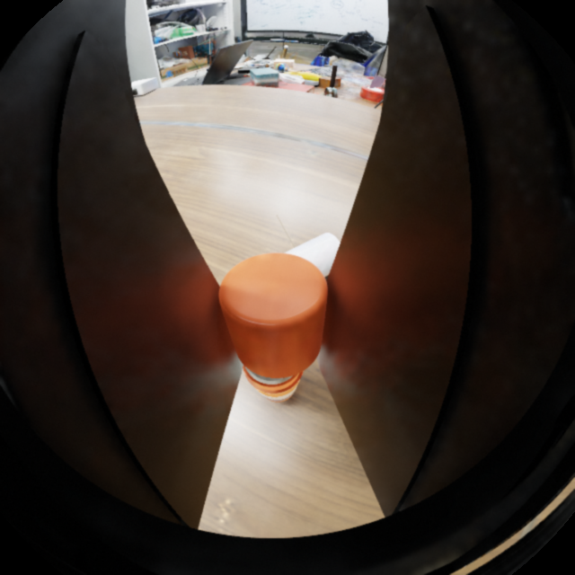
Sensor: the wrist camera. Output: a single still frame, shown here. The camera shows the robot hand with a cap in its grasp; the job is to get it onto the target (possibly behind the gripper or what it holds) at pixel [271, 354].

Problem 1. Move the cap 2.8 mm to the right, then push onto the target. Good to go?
No. That move goes the wrong way. Tilt the cap's back end 2° to the right and 17° toward the bottom of the picture, pivoting on its bottom. Move the cap 2.8 mm to the left. Then slide it straight on.

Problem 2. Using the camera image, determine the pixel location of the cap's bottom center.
(277, 339)

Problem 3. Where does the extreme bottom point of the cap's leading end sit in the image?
(276, 378)

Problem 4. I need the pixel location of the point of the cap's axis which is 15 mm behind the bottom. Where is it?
(274, 307)

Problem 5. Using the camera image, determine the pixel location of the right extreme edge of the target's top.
(301, 354)

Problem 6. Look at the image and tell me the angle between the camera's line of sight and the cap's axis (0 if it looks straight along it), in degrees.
35

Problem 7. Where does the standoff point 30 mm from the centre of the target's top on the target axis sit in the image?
(266, 327)

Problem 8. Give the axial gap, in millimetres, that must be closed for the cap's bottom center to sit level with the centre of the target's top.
Unclear from nearly end-on: probably 14 to 25 mm. A side view would help.

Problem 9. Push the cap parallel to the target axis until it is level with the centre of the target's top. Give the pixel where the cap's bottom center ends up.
(279, 353)

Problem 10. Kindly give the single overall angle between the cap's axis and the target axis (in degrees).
17
